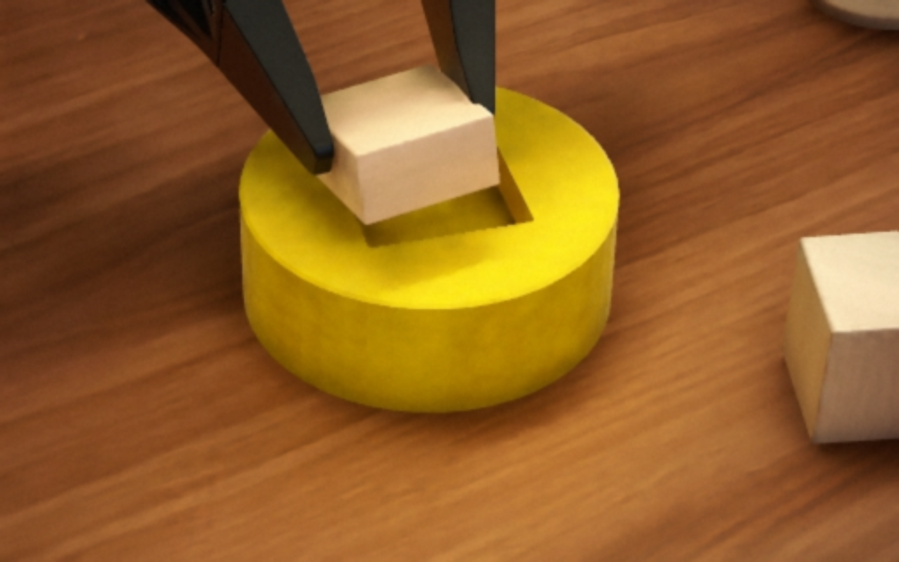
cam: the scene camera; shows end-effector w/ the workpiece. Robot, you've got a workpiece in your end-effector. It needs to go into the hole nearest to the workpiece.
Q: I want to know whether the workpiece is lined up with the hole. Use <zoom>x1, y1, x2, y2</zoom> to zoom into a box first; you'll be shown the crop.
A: <zoom>120, 0, 590, 470</zoom>
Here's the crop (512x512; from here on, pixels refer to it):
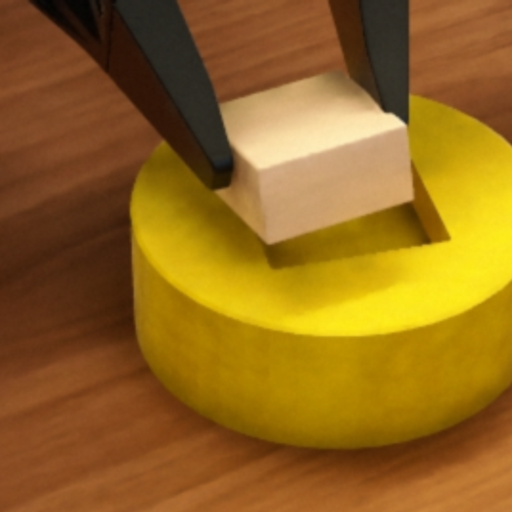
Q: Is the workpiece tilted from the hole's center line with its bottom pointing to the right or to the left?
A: right
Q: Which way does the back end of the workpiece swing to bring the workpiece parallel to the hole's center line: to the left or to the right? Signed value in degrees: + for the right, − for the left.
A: 7
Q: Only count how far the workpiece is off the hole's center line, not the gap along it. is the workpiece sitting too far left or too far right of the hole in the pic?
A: too far left
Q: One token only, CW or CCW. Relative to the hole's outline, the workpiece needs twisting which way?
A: CW
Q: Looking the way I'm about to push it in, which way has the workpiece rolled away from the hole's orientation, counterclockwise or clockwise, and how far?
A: Counterclockwise, 9°.
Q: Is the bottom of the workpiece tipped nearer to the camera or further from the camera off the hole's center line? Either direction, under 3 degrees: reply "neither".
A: nearer
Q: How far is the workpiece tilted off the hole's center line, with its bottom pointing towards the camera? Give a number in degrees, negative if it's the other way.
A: 9
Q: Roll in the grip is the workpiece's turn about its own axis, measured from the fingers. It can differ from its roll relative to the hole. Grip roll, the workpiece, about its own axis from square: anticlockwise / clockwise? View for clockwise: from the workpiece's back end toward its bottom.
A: anticlockwise
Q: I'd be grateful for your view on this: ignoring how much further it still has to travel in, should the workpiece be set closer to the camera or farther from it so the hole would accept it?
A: farther
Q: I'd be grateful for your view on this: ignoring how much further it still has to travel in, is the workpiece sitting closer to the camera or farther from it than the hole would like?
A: closer
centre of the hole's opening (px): (337, 201)
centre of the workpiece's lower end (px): (309, 192)
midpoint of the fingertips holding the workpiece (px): (317, 159)
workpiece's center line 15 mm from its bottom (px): (300, 118)
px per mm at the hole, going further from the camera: 3.3
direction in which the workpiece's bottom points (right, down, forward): [0.10, 0.86, 0.50]
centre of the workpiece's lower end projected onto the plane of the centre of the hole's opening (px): (308, 231)
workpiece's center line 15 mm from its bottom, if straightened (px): (310, 125)
